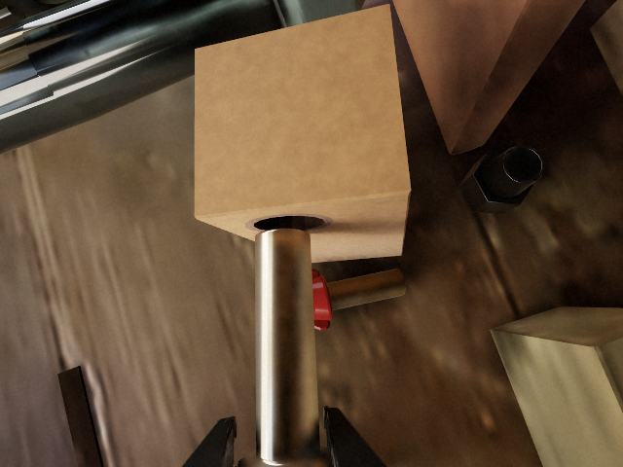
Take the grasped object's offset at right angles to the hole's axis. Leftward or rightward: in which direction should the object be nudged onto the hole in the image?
Rightward
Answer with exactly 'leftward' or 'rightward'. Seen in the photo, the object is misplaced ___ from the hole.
leftward
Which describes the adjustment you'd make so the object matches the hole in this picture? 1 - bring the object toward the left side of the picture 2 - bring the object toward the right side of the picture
2
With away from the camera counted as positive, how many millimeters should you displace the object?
-3 mm
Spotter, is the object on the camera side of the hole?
No
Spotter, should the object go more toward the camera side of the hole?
Yes
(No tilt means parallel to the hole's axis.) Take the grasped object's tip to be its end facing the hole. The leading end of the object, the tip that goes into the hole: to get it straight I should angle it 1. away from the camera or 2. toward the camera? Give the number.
2
